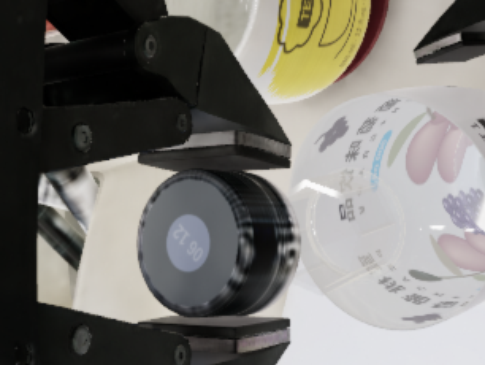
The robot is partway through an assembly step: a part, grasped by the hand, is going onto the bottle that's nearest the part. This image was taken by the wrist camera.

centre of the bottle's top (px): (313, 238)
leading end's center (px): (241, 243)
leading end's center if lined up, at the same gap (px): (291, 245)
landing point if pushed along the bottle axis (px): (264, 236)
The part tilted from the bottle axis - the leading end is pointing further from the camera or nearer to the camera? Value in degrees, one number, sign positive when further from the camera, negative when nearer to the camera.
8
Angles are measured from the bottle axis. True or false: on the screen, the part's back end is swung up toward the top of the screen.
True
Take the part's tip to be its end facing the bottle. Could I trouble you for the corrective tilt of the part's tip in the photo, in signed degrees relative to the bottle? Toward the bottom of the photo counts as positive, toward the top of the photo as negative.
-10°
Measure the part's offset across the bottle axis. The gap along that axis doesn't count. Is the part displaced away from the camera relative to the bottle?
Yes
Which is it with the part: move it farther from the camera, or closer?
Move it closer to the camera, 13.4 mm.
